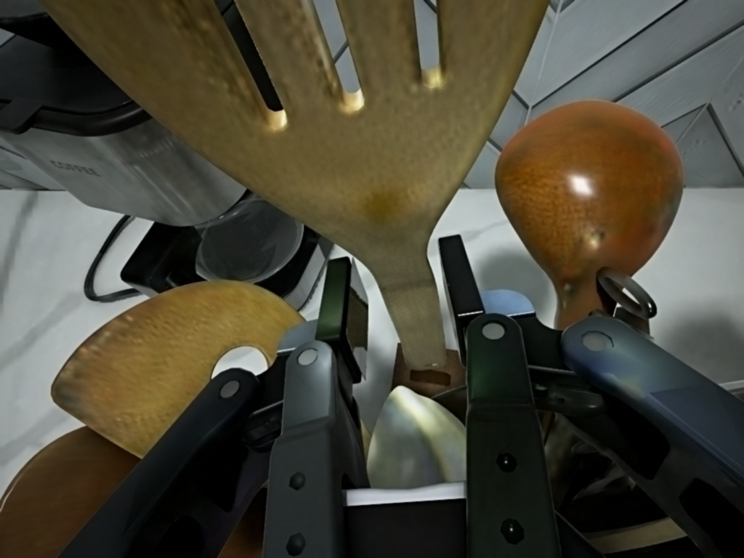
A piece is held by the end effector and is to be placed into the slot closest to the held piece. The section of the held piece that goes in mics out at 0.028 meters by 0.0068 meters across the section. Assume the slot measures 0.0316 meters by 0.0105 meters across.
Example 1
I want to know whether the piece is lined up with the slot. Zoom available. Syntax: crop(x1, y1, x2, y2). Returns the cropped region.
crop(360, 300, 470, 410)
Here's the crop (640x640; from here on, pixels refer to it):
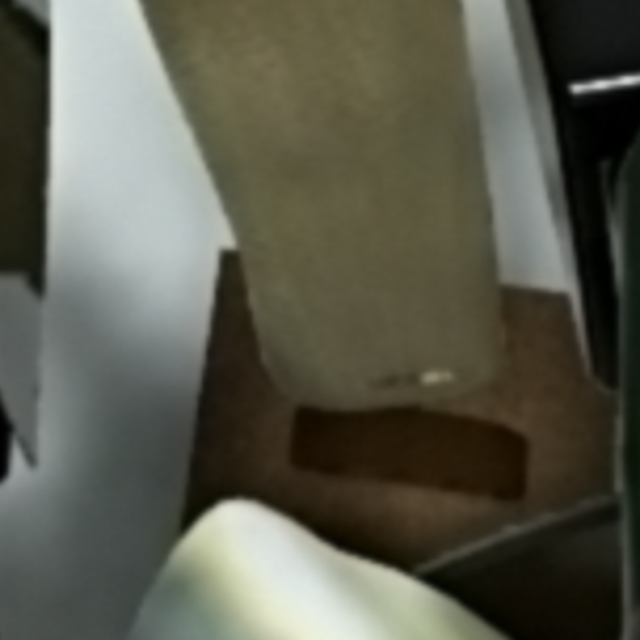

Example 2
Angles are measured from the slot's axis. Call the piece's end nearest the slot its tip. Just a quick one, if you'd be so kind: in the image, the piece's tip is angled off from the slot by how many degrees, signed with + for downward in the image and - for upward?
-5°

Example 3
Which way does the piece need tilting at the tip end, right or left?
Left

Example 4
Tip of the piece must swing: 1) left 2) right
1

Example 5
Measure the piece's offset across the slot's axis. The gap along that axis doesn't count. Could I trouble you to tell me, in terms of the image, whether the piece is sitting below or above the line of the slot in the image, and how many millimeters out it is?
Above, 5 mm

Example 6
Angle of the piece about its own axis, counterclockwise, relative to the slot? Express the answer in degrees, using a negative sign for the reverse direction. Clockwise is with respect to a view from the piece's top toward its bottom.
14

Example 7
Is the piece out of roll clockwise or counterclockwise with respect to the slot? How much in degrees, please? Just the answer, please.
counterclockwise, 14 deg

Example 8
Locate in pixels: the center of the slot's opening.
(408, 445)

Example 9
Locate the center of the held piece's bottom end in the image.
(400, 384)

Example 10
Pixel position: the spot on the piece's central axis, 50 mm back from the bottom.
(372, 298)

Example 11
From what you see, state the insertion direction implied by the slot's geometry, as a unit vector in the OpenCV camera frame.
[0.12, 0.48, 0.87]

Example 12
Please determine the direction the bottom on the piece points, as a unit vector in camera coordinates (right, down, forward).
[0.20, 0.40, 0.90]

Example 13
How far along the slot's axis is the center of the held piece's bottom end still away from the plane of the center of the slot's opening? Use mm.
Hard to tell when looking along the axis: about 0 to 18 mm. A side view would help.

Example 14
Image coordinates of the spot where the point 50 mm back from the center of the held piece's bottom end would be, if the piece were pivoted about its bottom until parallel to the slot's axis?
(409, 258)

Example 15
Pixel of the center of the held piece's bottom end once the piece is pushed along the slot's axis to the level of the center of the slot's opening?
(398, 412)
